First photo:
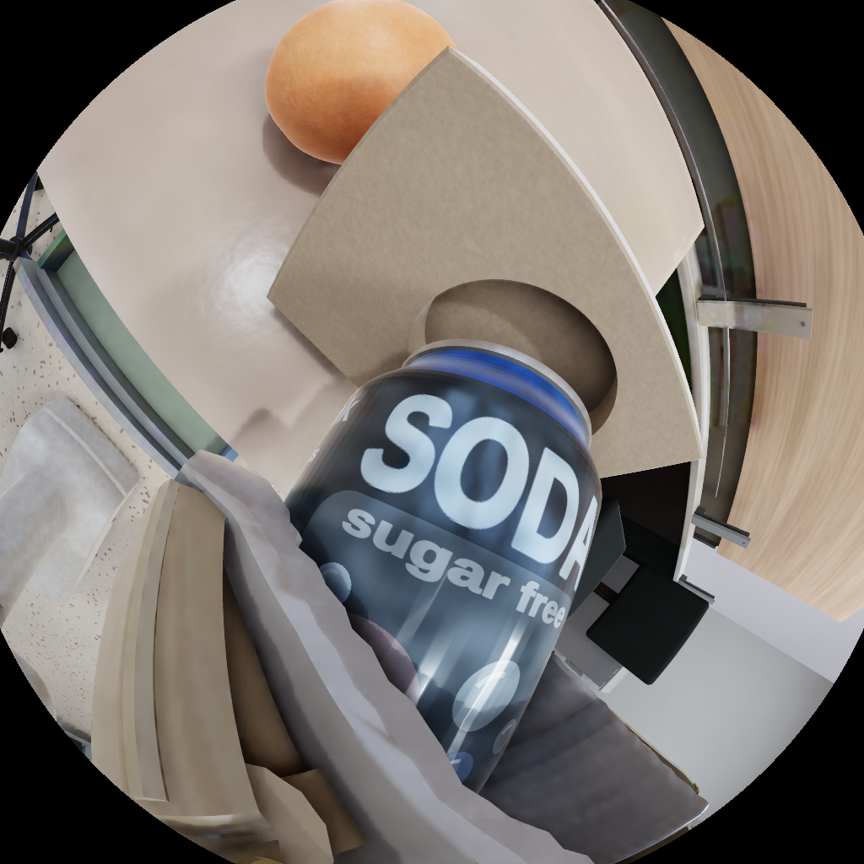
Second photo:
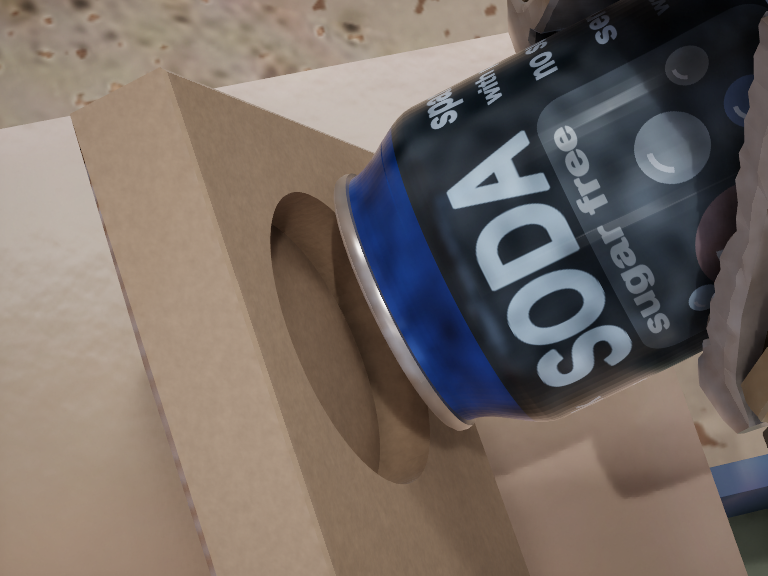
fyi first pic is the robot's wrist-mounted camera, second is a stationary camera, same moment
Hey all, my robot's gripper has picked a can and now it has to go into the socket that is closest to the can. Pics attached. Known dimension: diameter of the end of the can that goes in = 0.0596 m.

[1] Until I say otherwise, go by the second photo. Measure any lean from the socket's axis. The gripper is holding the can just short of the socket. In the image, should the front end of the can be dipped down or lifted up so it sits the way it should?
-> up
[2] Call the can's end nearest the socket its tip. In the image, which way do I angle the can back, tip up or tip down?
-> Tip up
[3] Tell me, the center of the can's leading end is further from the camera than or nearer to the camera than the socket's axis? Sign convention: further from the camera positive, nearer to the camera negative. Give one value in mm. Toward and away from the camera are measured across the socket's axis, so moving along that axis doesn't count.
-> 4.8
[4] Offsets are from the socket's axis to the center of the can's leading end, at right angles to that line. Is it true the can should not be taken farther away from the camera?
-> Yes
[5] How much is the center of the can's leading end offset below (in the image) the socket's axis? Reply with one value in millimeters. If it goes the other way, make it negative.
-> -2.1
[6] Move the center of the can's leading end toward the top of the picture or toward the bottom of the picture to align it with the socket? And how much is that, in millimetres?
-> Down, 2.1 mm
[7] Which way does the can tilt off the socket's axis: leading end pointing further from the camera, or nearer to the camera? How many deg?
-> Nearer, 7.2 degrees
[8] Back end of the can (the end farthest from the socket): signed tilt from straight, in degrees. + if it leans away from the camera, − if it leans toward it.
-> 7.2°
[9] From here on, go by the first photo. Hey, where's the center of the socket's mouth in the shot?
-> (506, 382)
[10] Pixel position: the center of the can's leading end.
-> (491, 416)
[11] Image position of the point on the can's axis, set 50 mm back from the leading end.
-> (408, 594)
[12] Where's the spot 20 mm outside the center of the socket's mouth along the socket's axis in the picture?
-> (485, 435)
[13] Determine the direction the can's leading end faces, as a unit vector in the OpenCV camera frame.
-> [0.42, -0.79, 0.45]
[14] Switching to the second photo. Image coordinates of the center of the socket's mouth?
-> (355, 335)
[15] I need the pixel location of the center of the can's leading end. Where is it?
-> (399, 304)
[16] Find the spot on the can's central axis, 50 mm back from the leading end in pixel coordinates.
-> (634, 190)
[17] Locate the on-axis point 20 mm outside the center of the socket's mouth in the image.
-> (446, 296)
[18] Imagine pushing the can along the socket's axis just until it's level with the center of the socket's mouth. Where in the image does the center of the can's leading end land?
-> (358, 322)
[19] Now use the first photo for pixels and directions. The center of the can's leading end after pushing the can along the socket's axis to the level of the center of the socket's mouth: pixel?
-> (500, 394)
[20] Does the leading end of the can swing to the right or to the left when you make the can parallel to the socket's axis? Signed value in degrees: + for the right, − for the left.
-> -0.8
